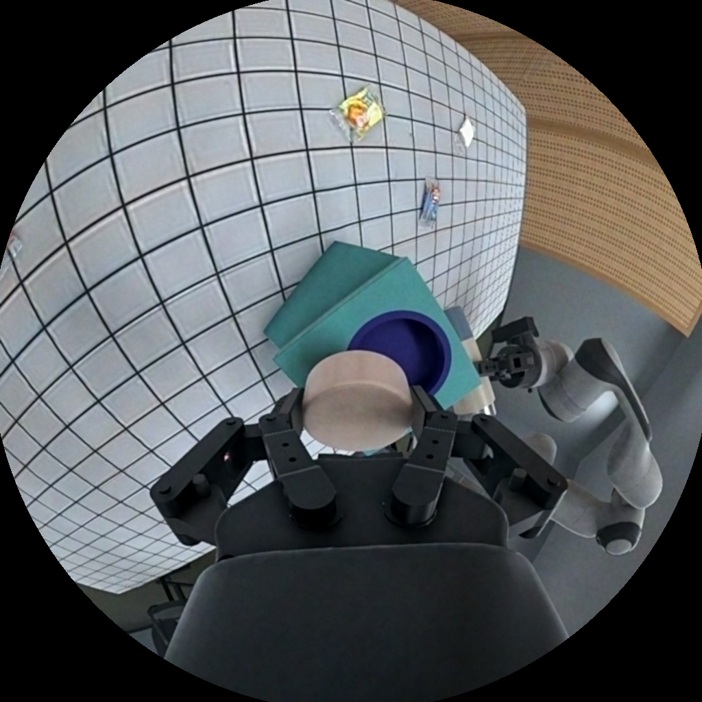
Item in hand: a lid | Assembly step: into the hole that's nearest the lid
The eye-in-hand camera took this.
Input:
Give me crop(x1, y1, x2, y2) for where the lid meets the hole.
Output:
crop(200, 200, 460, 460)
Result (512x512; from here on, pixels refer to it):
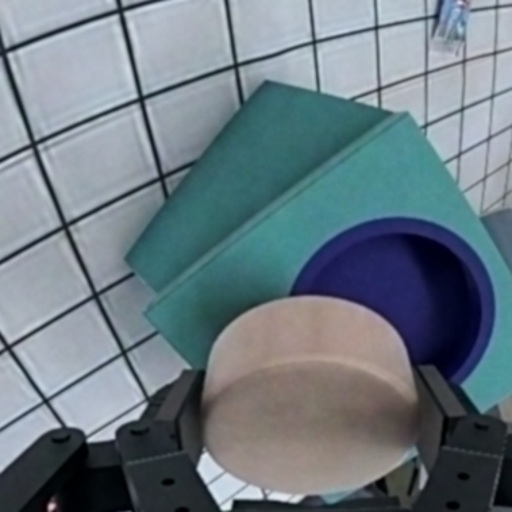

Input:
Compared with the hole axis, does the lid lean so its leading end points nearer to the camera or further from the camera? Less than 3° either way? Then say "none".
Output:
nearer

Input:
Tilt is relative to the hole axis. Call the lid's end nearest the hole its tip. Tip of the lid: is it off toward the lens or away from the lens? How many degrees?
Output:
Toward the lens, 15°

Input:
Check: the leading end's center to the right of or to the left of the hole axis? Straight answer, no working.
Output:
left

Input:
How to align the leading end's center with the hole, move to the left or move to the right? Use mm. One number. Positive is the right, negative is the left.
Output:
32.1

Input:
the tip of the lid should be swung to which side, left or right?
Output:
left
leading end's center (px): (308, 375)
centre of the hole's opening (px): (393, 325)
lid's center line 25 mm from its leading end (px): (310, 438)
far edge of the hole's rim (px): (409, 401)
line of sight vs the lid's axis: 46°
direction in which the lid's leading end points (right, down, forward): [-0.01, -0.59, 0.80]
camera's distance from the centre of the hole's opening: 17.5 cm
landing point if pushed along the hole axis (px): (306, 346)
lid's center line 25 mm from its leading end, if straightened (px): (311, 420)
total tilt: 16°
